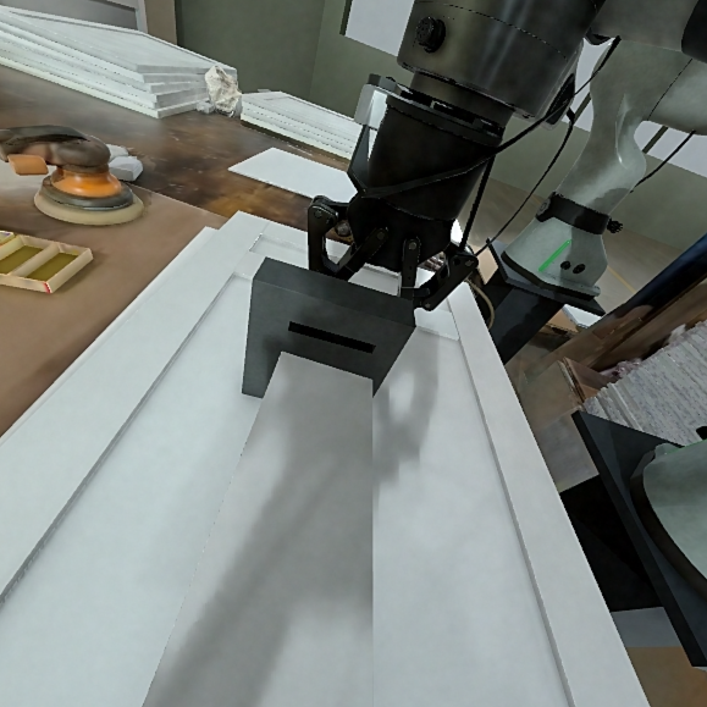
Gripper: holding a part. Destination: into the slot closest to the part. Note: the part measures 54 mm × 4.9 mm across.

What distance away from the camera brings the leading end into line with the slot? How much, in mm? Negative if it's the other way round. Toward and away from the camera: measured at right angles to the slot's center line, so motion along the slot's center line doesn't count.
2
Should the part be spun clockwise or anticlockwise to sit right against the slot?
anticlockwise
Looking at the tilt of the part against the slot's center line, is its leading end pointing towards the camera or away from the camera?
away
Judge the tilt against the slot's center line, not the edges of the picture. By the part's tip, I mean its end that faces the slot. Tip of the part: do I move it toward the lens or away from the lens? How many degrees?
Toward the lens, 5.4°
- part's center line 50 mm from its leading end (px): (313, 443)
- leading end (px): (326, 368)
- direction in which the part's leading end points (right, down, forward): [0.10, -0.60, 0.79]
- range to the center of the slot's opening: 19.2 cm
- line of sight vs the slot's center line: 41.2°
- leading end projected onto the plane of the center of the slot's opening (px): (332, 336)
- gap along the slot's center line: 28 mm
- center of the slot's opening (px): (332, 338)
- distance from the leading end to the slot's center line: 2 mm
